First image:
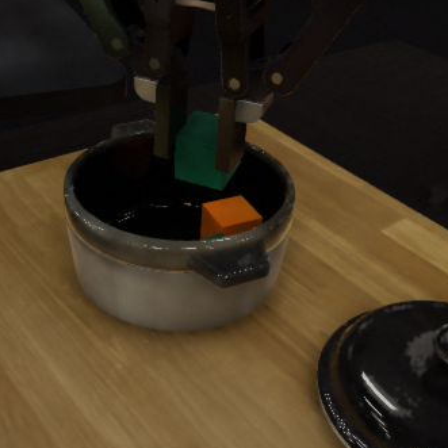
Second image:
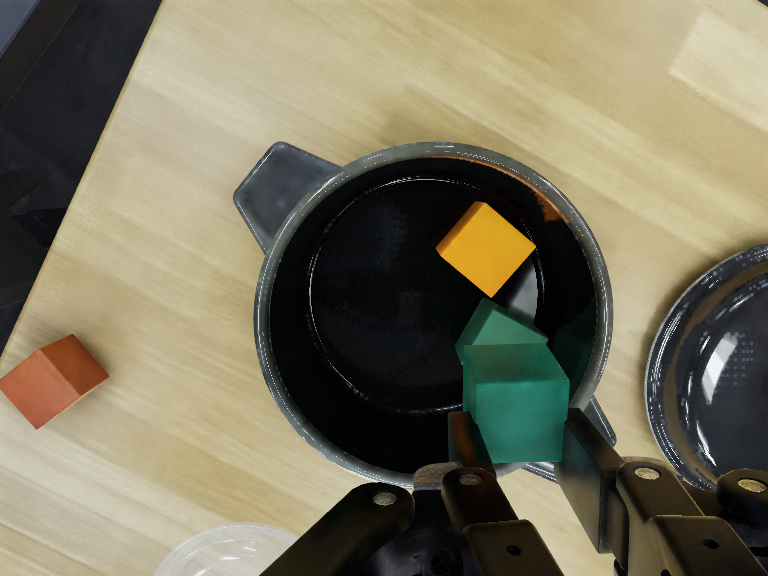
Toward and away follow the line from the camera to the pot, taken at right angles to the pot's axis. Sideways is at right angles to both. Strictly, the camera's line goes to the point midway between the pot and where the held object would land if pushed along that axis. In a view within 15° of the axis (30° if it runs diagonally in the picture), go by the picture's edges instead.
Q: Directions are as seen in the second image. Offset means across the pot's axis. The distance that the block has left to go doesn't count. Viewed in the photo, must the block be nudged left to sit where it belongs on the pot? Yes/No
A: Yes

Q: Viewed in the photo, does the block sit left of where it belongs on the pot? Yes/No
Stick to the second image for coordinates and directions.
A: No

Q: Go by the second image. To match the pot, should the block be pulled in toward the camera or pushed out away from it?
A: Pulled in

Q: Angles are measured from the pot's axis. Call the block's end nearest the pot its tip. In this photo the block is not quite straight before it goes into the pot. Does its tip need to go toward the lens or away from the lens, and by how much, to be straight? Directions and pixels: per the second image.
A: Away from the lens, 8°

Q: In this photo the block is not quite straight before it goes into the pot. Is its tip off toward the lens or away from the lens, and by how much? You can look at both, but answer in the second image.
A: Toward the lens, 8°
